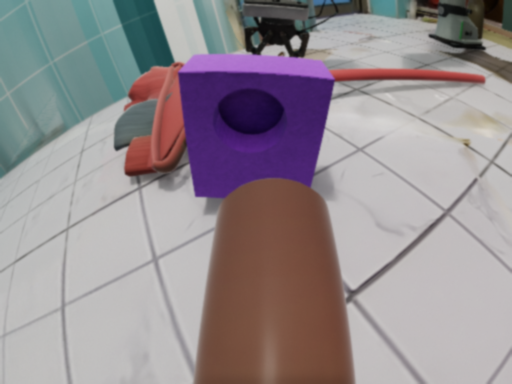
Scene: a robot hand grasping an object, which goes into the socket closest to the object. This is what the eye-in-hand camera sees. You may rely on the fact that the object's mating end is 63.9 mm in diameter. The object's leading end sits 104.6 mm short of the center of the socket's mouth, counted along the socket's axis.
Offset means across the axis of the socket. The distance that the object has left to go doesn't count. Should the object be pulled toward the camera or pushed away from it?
pulled
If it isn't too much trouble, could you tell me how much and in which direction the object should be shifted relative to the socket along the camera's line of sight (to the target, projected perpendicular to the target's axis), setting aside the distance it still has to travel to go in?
2 mm toward the camera
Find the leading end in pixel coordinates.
[273, 217]
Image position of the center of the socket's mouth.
[249, 122]
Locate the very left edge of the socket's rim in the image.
[212, 122]
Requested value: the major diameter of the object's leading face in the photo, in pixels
107 px
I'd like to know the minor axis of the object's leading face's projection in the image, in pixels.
70 px
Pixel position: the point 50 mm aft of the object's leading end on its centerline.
[274, 299]
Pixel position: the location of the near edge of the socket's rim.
[249, 88]
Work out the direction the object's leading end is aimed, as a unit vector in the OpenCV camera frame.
[0.03, -0.69, 0.72]
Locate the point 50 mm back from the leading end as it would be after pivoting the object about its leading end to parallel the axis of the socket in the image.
[274, 299]
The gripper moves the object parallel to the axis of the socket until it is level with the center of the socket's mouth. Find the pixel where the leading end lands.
[269, 125]
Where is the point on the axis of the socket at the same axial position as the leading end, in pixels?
[242, 214]
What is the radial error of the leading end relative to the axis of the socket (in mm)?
18 mm
